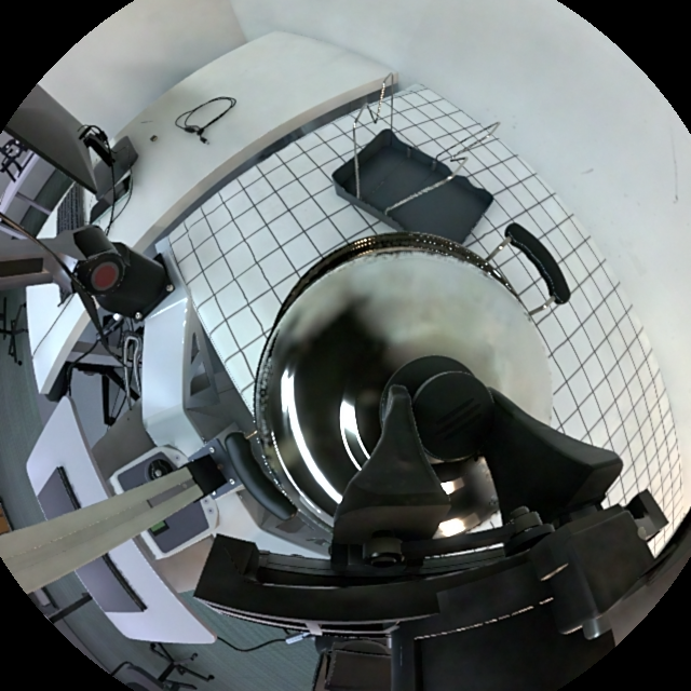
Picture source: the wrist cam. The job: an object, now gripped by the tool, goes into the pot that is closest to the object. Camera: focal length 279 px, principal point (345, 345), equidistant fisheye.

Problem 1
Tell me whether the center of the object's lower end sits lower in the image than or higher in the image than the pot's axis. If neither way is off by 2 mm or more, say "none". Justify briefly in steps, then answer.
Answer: Leading end at (415, 404), pot at (410, 368)
Gap along the axis ≈ 24.6 mm
Pushed straight in, it lands at (410, 401)
Its miss has a component of 33.1 px toward the bottom of the picture
Scale that way ≈ 1.34 px/mm
Offset = 33.1 / 1.34 = 24.7 mm
=> Lower
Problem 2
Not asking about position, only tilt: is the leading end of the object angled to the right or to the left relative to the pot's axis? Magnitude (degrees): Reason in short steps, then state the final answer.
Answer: Leading end at (415, 404)
50 mm back along its center line: (438, 412)
If it were straight, that would be at (430, 413)
The difference has a component of 7.7 px to the right
At about 1.99 px/mm, that's 7.7 / 1.99 = 3.9 mm
Its back end leans asin(3.9 / 50) = 4° that way, so its leading end points to the left
=> Left, 4°
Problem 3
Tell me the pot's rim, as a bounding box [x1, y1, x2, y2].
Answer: [269, 234, 535, 504]
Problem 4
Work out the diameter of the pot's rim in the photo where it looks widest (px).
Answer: 271 px
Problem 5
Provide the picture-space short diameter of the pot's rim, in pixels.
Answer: 267 px
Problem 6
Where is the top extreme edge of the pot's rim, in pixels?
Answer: (404, 234)
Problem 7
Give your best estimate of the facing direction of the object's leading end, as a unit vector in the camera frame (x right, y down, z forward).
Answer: [0.02, 0.13, 0.99]
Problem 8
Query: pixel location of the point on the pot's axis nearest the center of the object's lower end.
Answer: (415, 366)
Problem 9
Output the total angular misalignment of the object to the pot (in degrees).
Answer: 4°
